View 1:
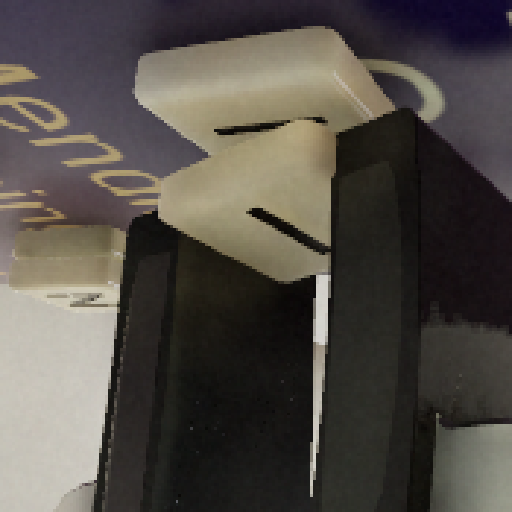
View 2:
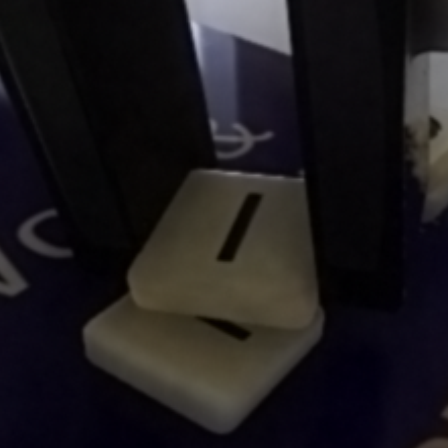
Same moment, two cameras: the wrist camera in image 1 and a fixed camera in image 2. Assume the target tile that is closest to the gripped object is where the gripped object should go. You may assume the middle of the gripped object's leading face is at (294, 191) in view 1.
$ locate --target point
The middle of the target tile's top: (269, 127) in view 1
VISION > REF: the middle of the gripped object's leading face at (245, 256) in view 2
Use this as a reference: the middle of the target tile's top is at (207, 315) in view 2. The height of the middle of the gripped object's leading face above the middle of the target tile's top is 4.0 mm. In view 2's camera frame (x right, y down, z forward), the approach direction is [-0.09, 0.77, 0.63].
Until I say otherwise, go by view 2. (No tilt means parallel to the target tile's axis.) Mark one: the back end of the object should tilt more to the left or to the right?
right
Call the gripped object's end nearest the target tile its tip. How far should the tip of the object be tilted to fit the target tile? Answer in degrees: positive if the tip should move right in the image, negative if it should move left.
-9°
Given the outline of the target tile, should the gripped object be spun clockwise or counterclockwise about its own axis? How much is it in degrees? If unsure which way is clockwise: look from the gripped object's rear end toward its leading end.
18 degrees clockwise
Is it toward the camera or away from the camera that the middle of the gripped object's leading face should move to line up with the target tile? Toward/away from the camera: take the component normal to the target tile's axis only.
Toward
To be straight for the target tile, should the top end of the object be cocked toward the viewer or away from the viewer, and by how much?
Away from the viewer, 5°
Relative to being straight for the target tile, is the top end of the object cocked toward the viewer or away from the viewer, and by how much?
Toward the viewer, 5°
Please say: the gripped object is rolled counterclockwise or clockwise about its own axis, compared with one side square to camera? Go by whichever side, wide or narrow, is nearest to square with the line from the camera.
Clockwise
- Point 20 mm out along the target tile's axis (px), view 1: (254, 343)
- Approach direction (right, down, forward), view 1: [0.04, -0.96, 0.27]
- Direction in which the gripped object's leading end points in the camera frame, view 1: [0.02, -0.89, 0.45]
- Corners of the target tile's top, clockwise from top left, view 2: (73, 326), (193, 240), (331, 304), (226, 411)
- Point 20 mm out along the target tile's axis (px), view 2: (207, 148)
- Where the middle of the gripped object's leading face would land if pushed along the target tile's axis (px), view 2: (244, 284)
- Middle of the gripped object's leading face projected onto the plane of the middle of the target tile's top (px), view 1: (297, 152)
